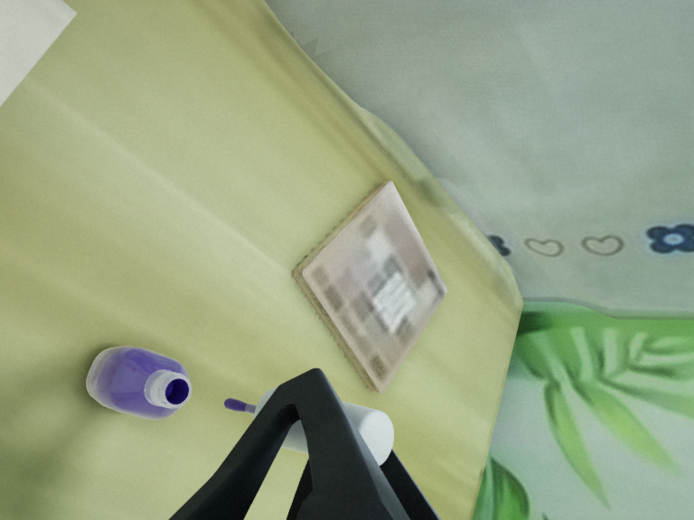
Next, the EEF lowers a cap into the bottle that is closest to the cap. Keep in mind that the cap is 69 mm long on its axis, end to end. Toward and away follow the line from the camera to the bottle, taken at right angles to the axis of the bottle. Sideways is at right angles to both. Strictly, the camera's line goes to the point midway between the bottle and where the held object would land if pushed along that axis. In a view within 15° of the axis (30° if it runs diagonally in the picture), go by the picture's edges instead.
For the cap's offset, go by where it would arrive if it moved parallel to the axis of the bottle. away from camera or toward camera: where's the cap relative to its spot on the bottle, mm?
away from camera, 6.4 mm

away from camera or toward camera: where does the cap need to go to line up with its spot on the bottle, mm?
toward camera, 6.4 mm
